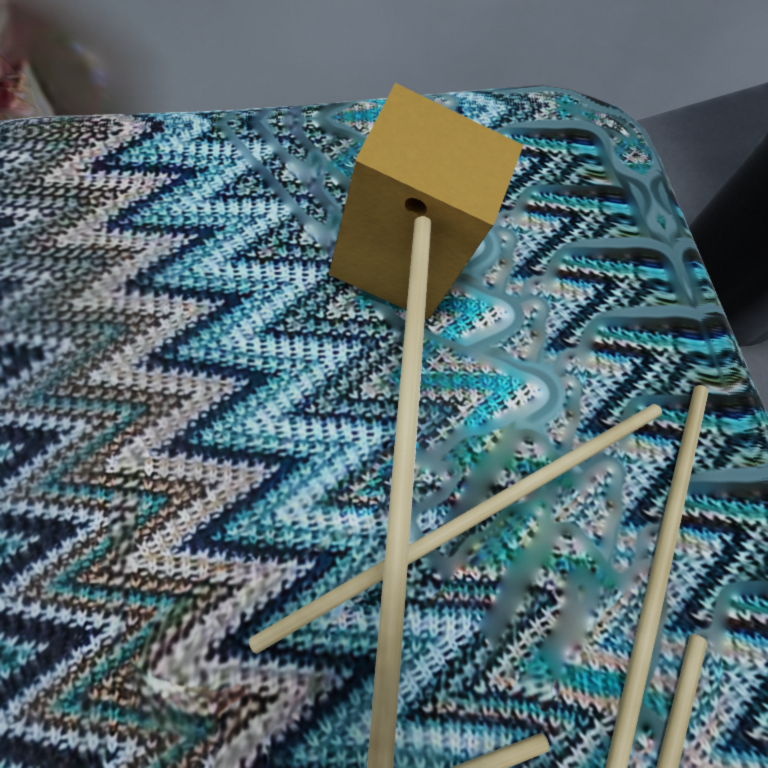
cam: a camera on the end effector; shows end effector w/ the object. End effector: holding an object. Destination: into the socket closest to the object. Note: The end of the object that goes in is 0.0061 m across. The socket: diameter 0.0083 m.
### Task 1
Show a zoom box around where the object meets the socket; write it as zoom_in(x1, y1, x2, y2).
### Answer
zoom_in(360, 160, 490, 290)
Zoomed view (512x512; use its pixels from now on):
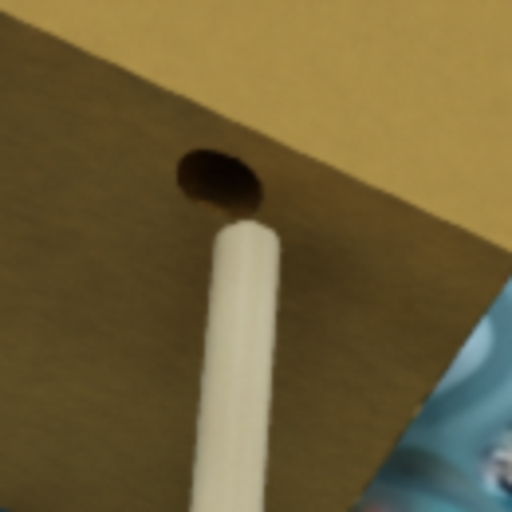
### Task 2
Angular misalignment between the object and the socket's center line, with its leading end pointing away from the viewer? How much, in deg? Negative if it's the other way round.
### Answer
4
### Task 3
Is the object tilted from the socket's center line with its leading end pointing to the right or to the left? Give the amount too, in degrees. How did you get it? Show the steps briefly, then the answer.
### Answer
Leading end at (248, 236)
20 mm back along its center line: (233, 417)
If it were straight, that would be at (173, 407)
The difference has a component of 58.7 px to the right
At about 11.4 px/mm, that's 58.7 / 11.4 = 5.1 mm
Its rear end leans asin(5.1 / 20) = 15° that way, so its leading end points to the left
=> 15° left
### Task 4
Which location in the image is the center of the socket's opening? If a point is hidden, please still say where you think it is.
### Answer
(219, 184)
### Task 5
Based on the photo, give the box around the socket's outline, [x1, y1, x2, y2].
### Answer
[176, 149, 262, 218]
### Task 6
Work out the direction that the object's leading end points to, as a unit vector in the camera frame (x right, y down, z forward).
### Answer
[0.09, -0.91, 0.40]
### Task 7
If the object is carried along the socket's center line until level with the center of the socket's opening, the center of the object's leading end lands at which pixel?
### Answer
(258, 211)
